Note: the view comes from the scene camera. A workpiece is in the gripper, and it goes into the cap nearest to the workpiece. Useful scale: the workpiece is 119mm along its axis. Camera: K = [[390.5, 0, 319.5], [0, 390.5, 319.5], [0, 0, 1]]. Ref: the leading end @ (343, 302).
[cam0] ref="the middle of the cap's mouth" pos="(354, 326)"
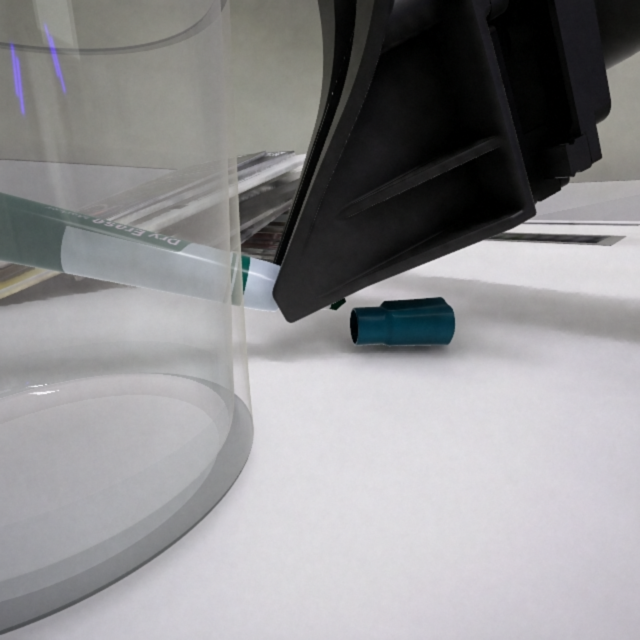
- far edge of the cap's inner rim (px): (350, 326)
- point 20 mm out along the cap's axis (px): (299, 329)
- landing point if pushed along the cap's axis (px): (354, 302)

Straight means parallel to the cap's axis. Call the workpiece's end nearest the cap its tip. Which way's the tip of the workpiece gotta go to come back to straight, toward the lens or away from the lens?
Toward

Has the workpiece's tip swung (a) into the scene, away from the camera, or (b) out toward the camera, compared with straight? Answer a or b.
a

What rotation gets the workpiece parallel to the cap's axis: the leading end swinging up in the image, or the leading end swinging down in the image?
up

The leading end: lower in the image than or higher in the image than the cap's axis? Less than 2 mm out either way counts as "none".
higher

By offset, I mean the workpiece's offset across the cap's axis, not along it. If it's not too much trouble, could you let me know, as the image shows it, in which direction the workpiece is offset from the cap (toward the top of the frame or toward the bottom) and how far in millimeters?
Toward the top of the frame, 9.0 mm
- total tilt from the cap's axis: 16°
